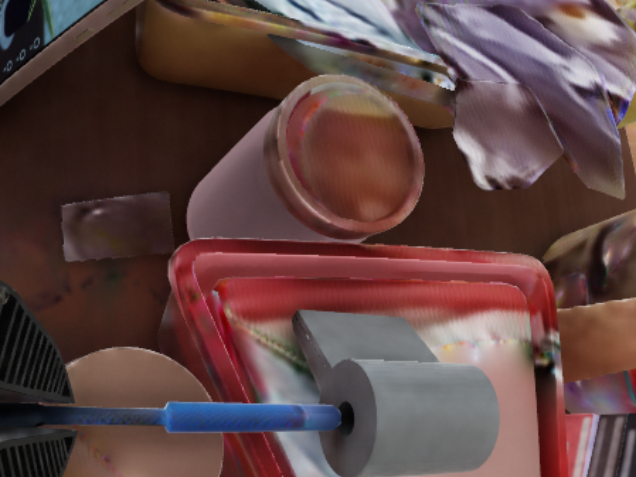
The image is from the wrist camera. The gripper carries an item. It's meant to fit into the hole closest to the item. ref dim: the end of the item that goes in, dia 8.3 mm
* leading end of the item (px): (337,417)
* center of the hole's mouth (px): (345,419)
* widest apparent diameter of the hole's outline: 36 px
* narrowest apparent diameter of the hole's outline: 18 px
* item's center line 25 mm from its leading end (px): (262,417)
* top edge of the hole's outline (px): (345,401)
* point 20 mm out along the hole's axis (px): (285,419)
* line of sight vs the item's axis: 62 degrees
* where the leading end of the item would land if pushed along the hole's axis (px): (338,417)
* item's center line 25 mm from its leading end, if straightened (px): (262,417)
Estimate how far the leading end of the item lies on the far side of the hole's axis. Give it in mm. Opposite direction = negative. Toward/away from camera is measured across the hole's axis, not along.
4
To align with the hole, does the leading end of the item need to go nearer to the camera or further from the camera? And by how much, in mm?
nearer, 4 mm
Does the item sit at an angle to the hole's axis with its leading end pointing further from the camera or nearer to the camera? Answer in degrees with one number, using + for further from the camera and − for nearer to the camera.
-1
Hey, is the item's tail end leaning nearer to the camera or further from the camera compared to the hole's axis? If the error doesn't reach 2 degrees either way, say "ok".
ok
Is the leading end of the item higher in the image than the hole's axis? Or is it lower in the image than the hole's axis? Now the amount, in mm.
0 mm
